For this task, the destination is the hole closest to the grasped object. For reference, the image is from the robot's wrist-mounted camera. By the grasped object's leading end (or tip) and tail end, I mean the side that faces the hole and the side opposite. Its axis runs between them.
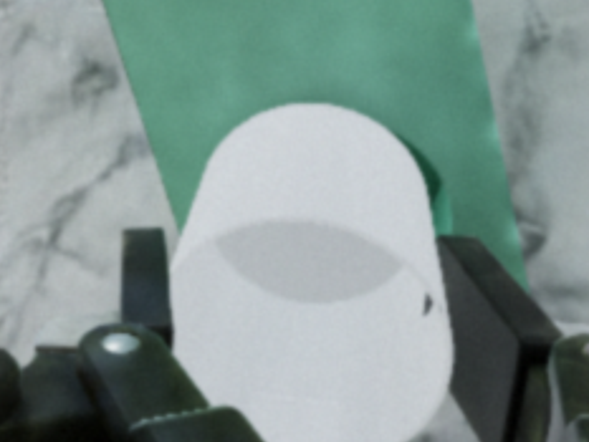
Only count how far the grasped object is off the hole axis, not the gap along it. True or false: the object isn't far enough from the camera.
True

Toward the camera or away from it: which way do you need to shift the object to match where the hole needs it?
Away

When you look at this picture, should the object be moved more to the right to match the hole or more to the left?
right

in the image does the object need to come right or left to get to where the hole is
right
